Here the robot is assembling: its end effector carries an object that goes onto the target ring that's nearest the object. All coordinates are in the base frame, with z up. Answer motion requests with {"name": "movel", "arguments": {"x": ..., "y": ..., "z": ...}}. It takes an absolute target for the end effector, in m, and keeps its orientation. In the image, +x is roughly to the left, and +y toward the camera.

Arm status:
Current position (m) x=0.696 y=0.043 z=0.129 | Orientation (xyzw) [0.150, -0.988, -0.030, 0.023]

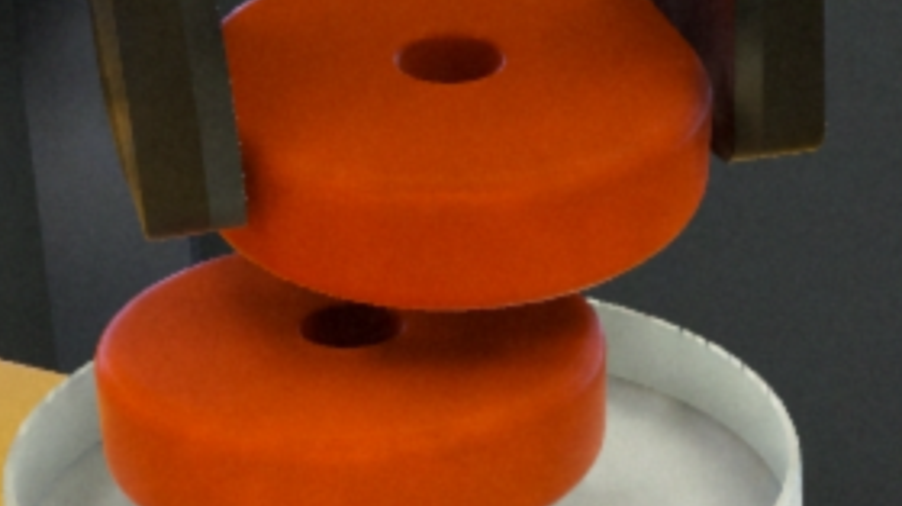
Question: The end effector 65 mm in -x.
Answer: {"name": "movel", "arguments": {"x": 0.631, "y": 0.043, "z": 0.129}}

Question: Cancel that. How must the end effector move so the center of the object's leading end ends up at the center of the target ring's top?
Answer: {"name": "movel", "arguments": {"x": 0.703, "y": 0.049, "z": 0.120}}
